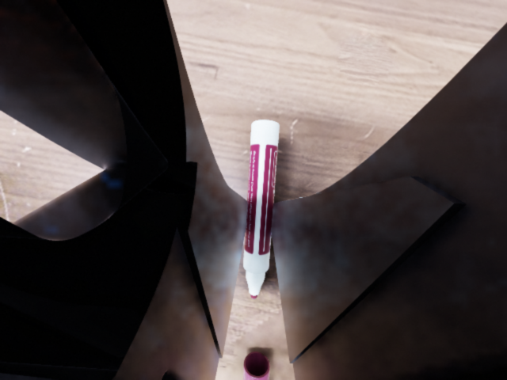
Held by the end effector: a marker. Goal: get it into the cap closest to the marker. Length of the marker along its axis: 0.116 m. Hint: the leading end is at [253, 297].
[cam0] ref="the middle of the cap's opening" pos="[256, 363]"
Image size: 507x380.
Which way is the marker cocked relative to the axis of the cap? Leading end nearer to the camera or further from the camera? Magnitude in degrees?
12 degrees further
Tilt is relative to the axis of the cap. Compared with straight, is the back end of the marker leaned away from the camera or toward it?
Toward the camera
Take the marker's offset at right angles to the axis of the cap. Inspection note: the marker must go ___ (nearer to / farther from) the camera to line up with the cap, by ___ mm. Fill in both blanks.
Nearer to, 6.4 mm
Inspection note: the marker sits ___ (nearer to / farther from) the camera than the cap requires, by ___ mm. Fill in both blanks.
Farther from, 6.4 mm
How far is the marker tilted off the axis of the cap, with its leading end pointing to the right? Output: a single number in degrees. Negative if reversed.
-1
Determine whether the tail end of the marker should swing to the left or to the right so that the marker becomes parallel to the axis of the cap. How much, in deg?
1 degree left
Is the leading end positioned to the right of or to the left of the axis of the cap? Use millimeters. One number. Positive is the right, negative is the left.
-4.3
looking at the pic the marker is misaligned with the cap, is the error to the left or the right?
to the left
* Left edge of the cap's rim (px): [245, 362]
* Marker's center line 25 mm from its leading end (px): [256, 264]
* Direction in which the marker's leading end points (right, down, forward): [-0.06, 0.99, 0.13]
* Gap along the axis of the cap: 35.7 mm
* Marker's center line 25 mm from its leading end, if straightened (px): [255, 260]
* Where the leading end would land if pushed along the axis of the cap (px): [250, 353]
